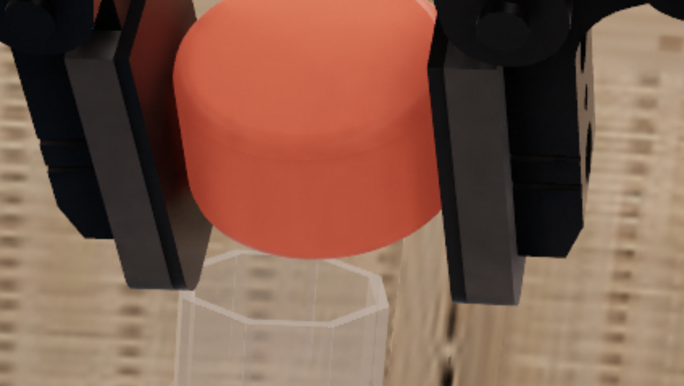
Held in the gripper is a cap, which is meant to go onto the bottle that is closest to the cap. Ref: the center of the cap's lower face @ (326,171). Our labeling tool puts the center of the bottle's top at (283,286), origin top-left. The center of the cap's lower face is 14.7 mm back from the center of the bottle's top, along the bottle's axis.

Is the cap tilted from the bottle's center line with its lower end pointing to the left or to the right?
right

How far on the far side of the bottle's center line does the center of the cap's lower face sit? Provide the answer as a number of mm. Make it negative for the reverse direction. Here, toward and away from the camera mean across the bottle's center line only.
-3

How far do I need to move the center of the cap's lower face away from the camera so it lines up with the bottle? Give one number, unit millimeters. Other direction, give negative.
3

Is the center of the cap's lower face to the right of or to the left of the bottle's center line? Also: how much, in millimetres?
4 mm right

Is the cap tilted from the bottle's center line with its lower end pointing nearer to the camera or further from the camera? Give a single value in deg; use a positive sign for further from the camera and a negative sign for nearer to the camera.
24

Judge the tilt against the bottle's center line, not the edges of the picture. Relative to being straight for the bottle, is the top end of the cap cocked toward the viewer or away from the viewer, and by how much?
Toward the viewer, 24°
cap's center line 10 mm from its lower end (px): (318,100)
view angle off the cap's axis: 48°
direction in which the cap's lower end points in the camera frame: [0.10, 0.73, 0.67]
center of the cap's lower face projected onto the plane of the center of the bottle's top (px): (316,300)
